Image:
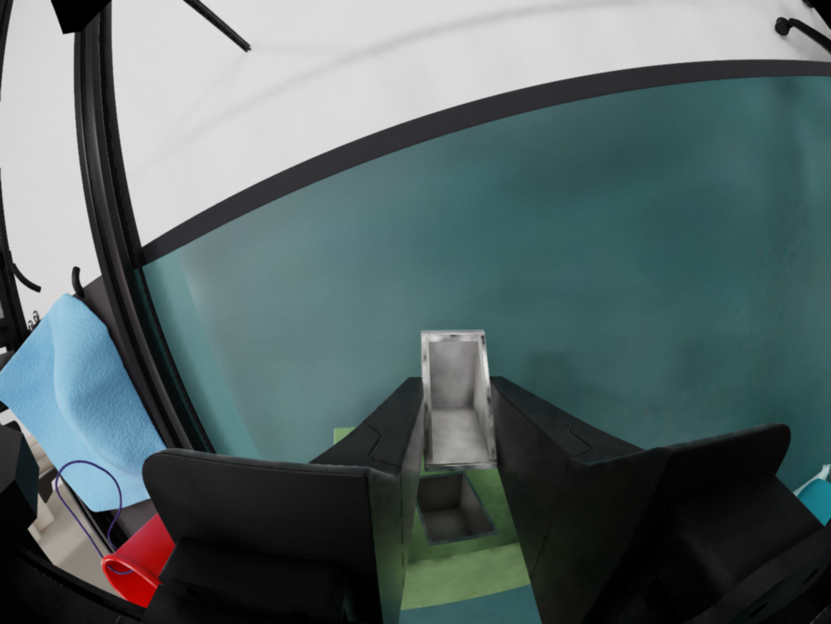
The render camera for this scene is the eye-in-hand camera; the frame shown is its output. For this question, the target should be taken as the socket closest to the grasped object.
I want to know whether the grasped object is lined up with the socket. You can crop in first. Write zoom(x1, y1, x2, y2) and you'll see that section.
zoom(210, 250, 550, 590)
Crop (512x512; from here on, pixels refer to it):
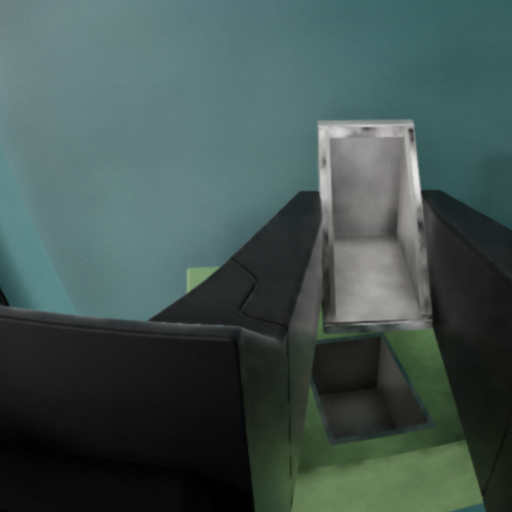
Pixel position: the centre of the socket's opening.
(360, 382)
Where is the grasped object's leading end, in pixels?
(368, 281)
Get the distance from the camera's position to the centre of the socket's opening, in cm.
13.0 cm
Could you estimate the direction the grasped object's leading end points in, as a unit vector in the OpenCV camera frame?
[0.00, 0.96, 0.29]
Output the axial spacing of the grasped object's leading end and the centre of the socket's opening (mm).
27
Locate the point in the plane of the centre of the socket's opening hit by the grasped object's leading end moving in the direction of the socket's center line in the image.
(361, 388)
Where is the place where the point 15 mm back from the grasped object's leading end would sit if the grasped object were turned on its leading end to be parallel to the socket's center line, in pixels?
(372, 210)
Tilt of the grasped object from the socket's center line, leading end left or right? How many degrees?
0°
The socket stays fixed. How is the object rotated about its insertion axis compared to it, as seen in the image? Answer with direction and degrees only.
clockwise 10 degrees
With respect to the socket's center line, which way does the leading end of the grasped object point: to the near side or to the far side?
far side
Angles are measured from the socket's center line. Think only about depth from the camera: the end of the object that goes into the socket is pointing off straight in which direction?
Away from the camera
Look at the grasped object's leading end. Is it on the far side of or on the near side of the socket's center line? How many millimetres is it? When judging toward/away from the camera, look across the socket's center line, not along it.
2 mm to the near side
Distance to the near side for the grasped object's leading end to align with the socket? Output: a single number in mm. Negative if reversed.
-2
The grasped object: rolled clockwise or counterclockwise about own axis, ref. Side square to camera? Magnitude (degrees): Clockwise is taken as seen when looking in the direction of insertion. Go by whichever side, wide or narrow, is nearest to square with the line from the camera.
8° counterclockwise
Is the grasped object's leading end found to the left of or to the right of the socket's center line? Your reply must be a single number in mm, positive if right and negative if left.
0
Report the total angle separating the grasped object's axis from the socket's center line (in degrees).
6
